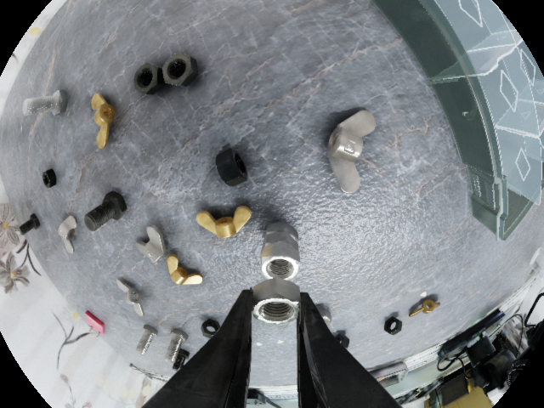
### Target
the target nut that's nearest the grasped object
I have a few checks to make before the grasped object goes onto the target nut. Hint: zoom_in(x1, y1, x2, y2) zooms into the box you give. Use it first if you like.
zoom_in(240, 230, 360, 350)
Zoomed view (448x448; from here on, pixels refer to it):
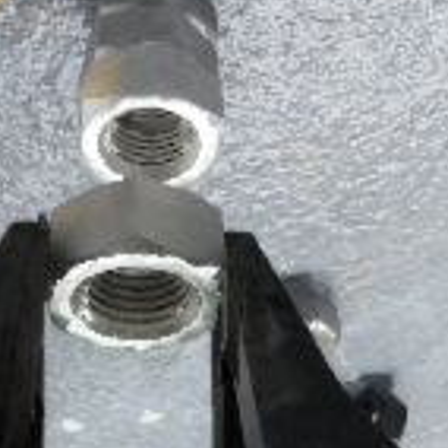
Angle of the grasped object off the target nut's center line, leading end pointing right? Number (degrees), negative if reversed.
-1
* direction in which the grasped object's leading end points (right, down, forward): [0.02, -0.40, 0.92]
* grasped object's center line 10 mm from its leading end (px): (136, 289)
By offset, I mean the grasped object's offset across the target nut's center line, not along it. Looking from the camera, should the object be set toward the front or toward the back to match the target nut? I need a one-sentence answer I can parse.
It should be set toward the back.
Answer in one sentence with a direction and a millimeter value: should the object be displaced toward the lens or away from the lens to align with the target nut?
It should be displaced 1 mm away from the lens.
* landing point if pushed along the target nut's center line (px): (140, 139)
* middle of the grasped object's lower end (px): (136, 235)
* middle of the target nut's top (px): (148, 146)
